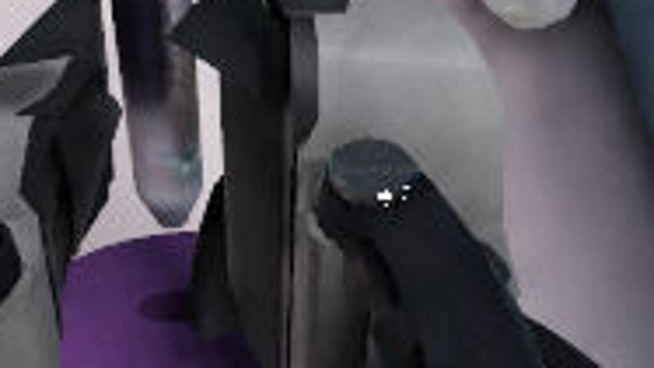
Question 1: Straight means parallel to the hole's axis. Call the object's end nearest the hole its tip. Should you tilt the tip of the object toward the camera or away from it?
toward
